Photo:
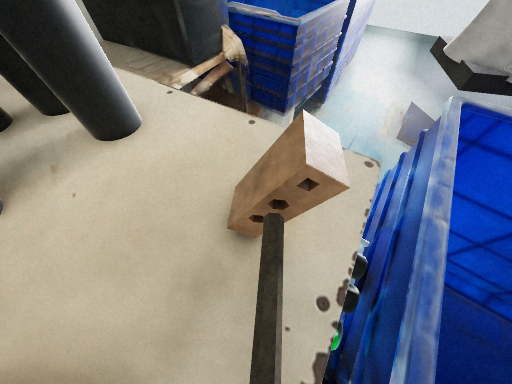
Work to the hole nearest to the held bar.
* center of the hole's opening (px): (278, 204)
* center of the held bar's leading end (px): (274, 217)
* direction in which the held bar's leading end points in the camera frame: [0.10, -0.81, 0.57]
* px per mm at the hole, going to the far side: 0.9
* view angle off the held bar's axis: 62 deg
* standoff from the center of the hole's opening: 12.5 mm
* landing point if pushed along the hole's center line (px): (275, 196)

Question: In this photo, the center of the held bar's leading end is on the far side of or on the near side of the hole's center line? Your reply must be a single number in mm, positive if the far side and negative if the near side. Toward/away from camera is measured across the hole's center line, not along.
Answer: -8.2

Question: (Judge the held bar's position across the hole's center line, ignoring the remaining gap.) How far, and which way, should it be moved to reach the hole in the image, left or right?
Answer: 2.0 mm right
